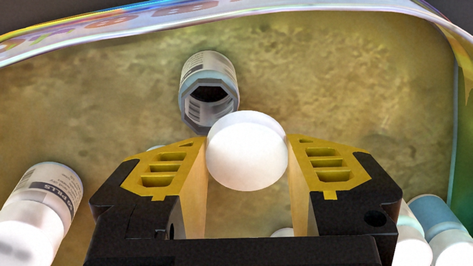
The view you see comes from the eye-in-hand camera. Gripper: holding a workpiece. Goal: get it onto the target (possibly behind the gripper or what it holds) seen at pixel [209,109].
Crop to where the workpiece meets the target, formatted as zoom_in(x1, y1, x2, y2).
zoom_in(160, 30, 340, 210)
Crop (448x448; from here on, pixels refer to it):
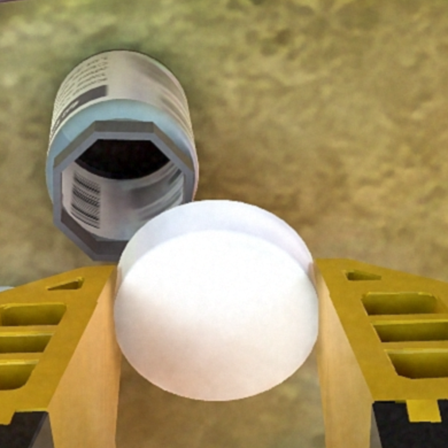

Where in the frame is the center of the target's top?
(123, 198)

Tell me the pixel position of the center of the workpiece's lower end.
(216, 284)

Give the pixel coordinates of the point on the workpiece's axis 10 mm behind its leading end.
(216, 320)

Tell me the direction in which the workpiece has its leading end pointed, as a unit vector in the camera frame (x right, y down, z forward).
[0.01, -0.55, 0.84]

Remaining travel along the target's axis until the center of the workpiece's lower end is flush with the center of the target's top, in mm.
30 mm

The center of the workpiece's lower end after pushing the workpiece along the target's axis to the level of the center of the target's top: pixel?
(203, 214)

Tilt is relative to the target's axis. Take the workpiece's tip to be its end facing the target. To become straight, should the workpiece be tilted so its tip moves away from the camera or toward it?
It should be tilted so its tip moves away from the camera.

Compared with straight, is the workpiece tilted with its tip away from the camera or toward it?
It's tilted with its tip toward the camera.

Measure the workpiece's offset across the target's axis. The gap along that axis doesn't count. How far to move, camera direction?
5 mm toward the camera.

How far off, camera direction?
5 mm too far from the camera.

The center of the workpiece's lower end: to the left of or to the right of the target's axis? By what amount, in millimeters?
right, 15 mm

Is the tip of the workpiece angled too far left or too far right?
Too far right
